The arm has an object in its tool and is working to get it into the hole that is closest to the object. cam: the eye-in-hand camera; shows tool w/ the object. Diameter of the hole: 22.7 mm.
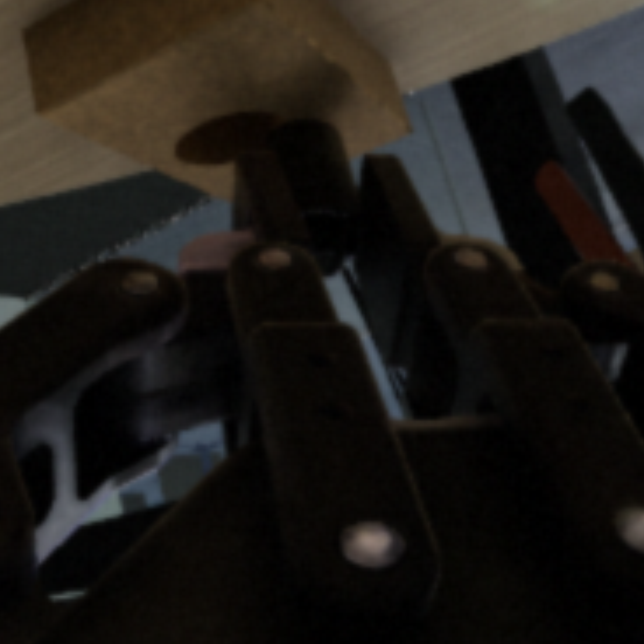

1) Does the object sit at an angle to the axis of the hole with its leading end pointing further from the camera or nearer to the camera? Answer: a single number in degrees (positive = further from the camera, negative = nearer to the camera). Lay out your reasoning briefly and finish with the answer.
If it were straight, the object would be seen about 67° from end-on
It's seen about 47° from end-on
Its rear end leans 67 - 47 = 20° nearer to the camera, so its leading end points further from the camera
Answer: 20

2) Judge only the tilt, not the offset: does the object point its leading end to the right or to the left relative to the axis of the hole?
Right

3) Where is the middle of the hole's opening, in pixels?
(231, 139)

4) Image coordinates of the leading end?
(302, 146)

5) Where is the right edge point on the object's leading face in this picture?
(343, 138)

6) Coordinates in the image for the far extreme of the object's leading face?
(307, 172)

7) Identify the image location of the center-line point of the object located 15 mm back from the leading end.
(311, 205)

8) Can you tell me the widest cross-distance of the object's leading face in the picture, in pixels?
82

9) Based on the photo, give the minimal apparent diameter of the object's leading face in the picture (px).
56

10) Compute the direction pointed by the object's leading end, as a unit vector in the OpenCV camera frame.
[0.01, -0.75, 0.66]

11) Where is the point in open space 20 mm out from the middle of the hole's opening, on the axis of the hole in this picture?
(255, 233)

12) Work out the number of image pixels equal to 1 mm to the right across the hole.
5.1

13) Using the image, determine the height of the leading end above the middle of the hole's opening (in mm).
6.2

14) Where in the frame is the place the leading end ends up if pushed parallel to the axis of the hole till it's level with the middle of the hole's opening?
(294, 117)
